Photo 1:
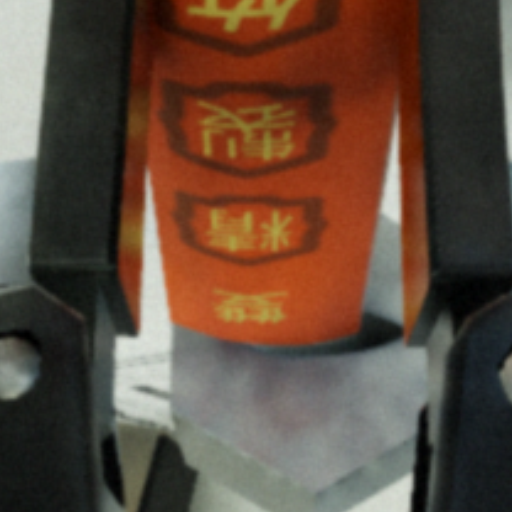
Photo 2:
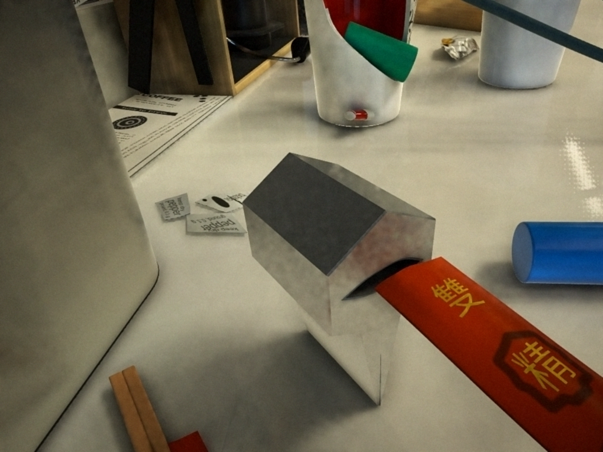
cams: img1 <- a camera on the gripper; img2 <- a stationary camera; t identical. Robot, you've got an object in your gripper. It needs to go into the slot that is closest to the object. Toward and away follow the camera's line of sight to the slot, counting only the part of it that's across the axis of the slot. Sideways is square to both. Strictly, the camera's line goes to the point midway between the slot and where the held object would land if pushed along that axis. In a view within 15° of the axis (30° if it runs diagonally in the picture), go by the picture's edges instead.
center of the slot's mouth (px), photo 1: (312, 329)
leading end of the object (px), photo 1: (264, 328)
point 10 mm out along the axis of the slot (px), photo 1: (314, 312)
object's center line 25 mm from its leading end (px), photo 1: (265, 264)
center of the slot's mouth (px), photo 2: (384, 277)
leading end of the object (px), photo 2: (407, 270)
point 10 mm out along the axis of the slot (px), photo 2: (409, 296)
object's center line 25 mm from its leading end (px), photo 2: (474, 326)
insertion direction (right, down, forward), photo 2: [-0.55, -0.44, 0.71]
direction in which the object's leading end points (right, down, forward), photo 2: [-0.55, -0.53, 0.65]
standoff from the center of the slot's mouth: 2 mm
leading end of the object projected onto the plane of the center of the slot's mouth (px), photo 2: (402, 266)
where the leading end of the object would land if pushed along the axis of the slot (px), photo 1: (264, 332)

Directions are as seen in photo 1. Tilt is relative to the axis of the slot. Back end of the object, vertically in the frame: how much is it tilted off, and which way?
6°, up

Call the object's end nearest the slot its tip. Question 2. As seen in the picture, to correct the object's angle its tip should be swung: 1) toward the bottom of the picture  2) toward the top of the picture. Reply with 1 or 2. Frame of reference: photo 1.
2

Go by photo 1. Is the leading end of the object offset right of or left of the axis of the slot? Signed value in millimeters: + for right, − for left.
-7

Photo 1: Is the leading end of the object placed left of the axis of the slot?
yes

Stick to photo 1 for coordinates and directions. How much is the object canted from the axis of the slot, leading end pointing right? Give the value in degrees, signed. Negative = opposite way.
-1

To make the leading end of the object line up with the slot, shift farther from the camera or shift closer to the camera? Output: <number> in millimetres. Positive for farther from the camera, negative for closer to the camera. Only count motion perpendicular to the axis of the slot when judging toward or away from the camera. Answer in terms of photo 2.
-4

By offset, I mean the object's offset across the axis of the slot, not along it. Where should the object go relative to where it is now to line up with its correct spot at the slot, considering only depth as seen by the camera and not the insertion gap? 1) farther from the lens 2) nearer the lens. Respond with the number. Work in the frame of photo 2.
2

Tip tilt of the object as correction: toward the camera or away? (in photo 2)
As correction, the tip should be tilted 4° away from the camera.

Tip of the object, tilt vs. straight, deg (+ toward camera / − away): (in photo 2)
4°
